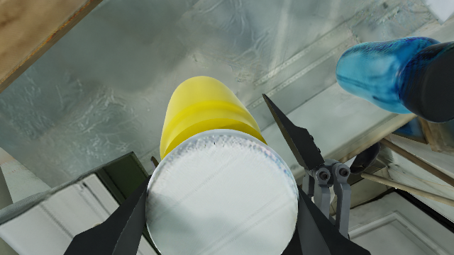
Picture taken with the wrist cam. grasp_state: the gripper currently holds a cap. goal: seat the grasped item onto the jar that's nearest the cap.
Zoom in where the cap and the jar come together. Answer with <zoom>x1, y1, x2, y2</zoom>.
<zoom>100, 35, 320, 255</zoom>
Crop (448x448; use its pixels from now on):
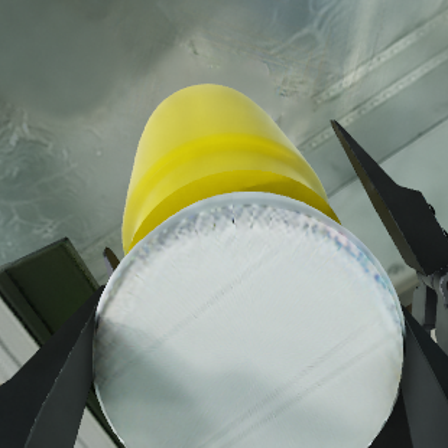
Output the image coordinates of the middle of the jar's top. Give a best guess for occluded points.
(241, 277)
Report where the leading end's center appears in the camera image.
(249, 321)
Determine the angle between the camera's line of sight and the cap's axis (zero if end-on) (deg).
21
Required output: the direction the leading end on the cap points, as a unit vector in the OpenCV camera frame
[-0.04, -0.10, 0.99]
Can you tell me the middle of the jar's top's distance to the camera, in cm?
11.6 cm
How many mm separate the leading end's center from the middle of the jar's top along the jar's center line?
11 mm
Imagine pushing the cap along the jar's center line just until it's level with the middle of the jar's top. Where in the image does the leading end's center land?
(241, 293)
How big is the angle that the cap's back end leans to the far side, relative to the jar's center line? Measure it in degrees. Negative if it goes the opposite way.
-16
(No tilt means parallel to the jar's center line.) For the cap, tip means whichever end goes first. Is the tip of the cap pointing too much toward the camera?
No
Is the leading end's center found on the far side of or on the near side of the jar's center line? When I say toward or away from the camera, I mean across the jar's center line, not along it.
Far side
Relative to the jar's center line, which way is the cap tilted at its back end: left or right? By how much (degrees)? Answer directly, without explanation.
4 degrees left
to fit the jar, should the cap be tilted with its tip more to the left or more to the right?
left
